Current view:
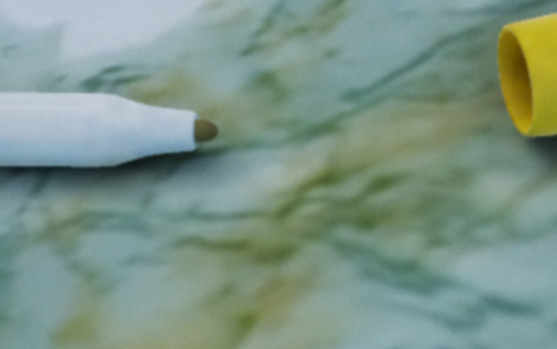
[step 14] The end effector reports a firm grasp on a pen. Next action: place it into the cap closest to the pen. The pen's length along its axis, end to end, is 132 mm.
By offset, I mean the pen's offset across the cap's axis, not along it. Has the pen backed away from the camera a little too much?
Yes
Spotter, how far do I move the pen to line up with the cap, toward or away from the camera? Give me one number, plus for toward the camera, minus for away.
+3.1 mm
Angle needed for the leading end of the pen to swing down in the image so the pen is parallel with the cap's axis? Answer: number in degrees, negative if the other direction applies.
-9
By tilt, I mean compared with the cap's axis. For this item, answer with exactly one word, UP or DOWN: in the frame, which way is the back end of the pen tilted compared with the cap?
UP
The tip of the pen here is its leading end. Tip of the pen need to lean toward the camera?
No
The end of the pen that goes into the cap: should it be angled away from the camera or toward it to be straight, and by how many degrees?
Away from the camera, 8°
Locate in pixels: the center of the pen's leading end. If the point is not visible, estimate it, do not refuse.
[218, 131]
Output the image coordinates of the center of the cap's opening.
[514, 81]
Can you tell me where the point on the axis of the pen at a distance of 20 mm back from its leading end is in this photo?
[43, 129]
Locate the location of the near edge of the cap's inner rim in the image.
[530, 78]
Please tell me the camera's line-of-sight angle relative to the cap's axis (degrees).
76 degrees
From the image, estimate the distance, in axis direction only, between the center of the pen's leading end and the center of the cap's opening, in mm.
27.4 mm
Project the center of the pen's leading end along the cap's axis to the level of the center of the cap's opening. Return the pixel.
[506, 85]
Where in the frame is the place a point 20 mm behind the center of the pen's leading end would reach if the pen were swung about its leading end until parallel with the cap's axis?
[37, 159]
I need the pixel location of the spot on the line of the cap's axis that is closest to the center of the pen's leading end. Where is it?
[216, 128]
